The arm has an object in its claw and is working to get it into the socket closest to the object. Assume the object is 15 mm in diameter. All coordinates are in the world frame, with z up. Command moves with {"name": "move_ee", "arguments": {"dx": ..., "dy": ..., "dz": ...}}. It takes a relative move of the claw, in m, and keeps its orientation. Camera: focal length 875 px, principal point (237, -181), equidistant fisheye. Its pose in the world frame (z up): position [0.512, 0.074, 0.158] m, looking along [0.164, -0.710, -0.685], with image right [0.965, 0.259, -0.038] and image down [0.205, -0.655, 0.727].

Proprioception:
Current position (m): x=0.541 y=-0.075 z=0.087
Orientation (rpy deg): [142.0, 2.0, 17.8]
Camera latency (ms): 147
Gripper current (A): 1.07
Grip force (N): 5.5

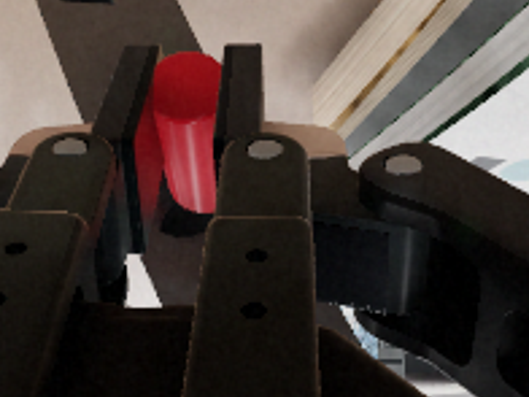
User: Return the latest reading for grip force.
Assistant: 5.5 N
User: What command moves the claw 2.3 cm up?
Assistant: {"name": "move_ee", "arguments": {"dx": 0.000, "dy": 0.000, "dz": 0.023}}
